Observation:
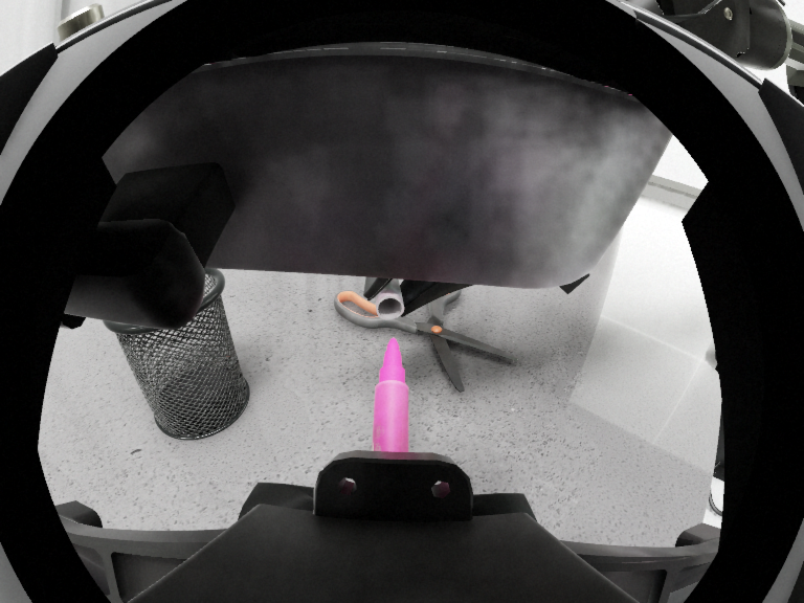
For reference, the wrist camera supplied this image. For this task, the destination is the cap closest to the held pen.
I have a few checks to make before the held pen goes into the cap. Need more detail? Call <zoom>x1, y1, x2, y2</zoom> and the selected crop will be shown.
<zoom>320, 280, 440, 400</zoom>
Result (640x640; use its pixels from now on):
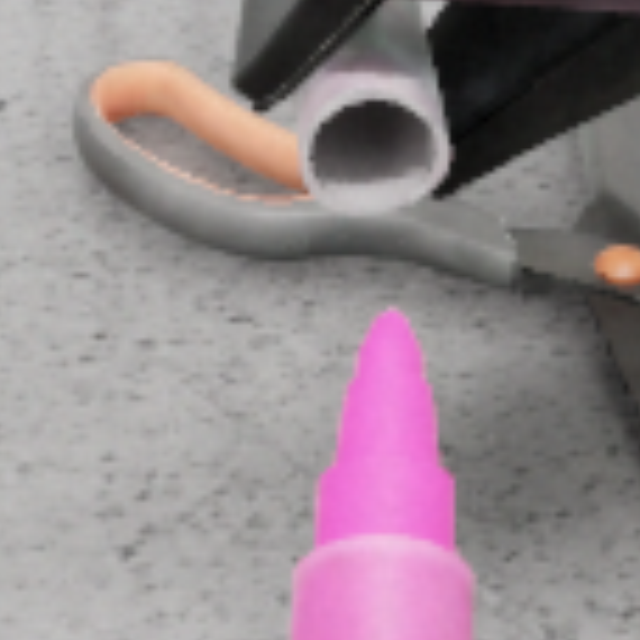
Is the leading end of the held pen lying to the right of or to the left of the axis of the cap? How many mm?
0.6 mm left
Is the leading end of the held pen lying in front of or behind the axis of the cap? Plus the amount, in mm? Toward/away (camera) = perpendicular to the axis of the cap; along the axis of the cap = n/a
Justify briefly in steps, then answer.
Leading end at [391, 312], cap at [373, 154]
Gap along the axis ≈ 22.3 mm
Pushed straight in, it lands at [371, 178]
Its miss has a component of 24.4 px away from the viewer
Scale that way ≈ 8.46 px/mm
Offset = 24.4 / 8.46 = 2.9 mm
So: 2.9 mm behind
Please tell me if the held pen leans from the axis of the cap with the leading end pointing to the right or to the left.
right
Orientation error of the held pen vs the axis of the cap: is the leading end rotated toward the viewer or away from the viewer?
toward
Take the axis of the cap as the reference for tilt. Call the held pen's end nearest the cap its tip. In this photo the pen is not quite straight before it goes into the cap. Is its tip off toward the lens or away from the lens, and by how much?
Toward the lens, 22°
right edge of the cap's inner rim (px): [436, 144]
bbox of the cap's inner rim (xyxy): [309, 98, 435, 206]
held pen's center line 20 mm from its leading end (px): [385, 515]
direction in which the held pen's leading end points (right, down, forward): [0.01, -0.80, 0.59]
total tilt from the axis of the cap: 24°
